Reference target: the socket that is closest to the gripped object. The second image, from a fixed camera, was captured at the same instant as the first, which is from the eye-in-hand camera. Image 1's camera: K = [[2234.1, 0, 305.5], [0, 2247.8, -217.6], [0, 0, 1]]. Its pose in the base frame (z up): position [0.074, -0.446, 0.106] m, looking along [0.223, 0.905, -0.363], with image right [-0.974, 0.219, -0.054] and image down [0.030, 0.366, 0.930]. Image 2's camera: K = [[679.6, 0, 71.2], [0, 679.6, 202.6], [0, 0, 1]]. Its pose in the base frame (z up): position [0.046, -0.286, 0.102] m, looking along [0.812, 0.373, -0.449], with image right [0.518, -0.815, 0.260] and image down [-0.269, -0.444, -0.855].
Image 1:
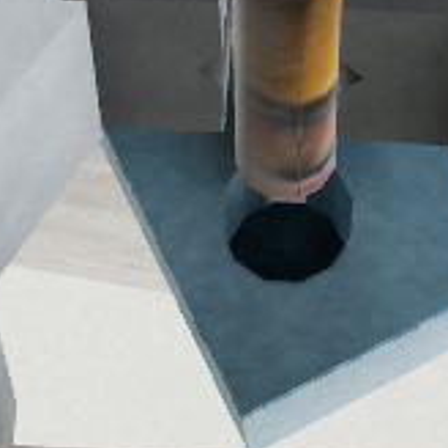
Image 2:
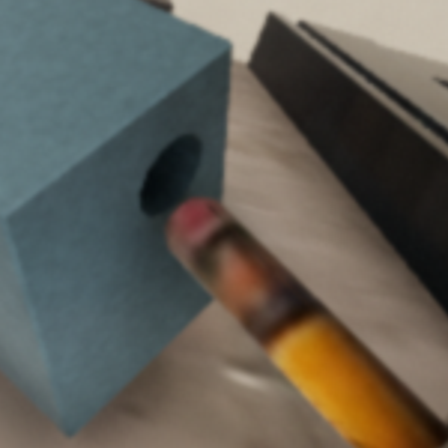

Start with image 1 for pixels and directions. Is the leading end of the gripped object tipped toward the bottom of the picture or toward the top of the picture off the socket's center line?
down
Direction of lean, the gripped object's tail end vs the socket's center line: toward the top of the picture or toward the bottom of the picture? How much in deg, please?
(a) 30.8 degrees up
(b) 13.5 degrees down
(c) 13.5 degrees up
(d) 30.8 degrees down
c
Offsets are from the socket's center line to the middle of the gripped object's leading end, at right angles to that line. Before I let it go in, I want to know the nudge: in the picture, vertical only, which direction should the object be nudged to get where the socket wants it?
Down
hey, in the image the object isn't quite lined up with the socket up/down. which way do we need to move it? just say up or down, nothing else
down
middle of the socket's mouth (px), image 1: (286, 214)
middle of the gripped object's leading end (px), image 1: (285, 163)
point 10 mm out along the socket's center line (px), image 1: (285, 191)
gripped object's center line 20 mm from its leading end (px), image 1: (288, 48)
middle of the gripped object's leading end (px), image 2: (183, 214)
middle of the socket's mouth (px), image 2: (171, 175)
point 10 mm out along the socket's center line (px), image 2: (239, 218)
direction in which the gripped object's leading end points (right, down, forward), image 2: [-0.60, -0.68, 0.42]
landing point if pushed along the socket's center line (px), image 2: (163, 201)
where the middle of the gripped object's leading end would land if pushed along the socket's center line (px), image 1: (285, 171)
